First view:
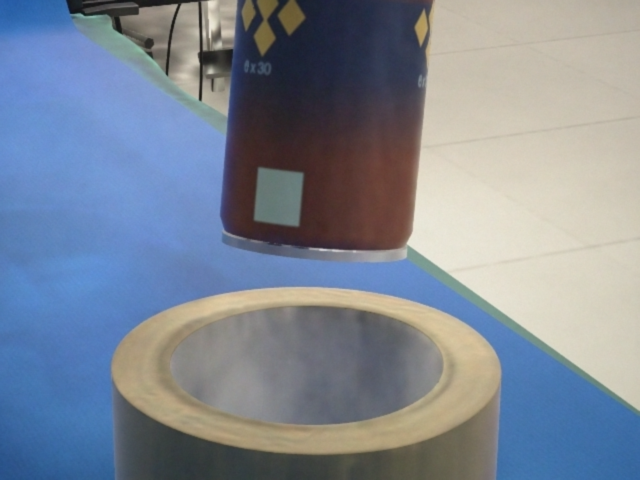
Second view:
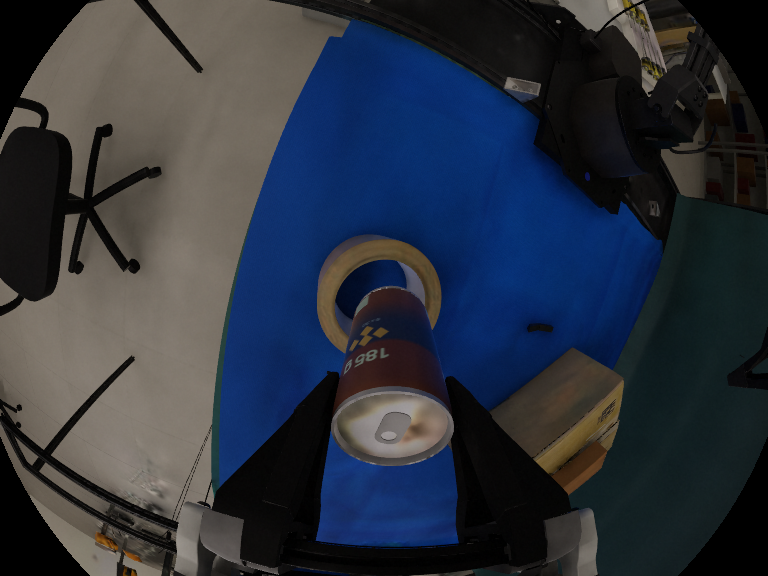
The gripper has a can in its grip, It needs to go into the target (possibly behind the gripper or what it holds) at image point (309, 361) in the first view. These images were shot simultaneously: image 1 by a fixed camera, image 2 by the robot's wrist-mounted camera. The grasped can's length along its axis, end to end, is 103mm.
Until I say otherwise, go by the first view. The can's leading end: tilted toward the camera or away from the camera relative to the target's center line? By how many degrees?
Toward, 15°

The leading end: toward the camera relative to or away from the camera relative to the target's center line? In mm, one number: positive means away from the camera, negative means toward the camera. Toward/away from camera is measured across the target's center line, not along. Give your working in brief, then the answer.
The first view: leading end at (314, 247), target at (309, 361)
The second view: leading end at (391, 318), target at (381, 304)
Let g be the gap along the axis, d the offset away from the first view's camera, and s the offset to the right in the first view
s ≈ 0.7 mm
In the first view it looks 30.6 mm out along the axis: 0.91 g + 0.43 d = 30.6
In the second view it looks 0.1 mm across the axis (right is positive): -0.98 d - 0.19 s = 0.1
Solving: g = 33.7 mm, d = -0.2 mm
Answer: -0.2

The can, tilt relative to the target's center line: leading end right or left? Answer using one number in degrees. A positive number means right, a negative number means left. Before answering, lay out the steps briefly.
Leading end at (314, 247)
50 mm back along its center line: (330, 63)
If it were straight, that would be at (317, 70)
The difference has a component of 12.9 px right
At about 3.78 px/mm, that's 12.9 / 3.78 = 3.4 mm
Its rear end leans asin(3.4 / 50) = 4° that way, so its leading end points left
Answer: -4

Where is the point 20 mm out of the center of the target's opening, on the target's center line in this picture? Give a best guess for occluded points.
(310, 294)

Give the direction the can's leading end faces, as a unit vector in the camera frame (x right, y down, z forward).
[-0.09, 0.99, 0.12]

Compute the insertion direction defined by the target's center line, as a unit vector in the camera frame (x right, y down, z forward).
[-0.02, 0.93, 0.37]

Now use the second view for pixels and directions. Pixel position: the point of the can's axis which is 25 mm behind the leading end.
(391, 337)

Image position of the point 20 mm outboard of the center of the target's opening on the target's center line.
(386, 312)

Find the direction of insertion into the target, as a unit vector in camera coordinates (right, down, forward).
[-0.22, -0.26, 0.94]

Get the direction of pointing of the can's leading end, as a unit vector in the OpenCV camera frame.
[0.01, -0.38, 0.93]

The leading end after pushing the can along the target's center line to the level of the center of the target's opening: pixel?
(381, 303)

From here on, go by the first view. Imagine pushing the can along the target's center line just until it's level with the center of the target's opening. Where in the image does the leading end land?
(311, 361)
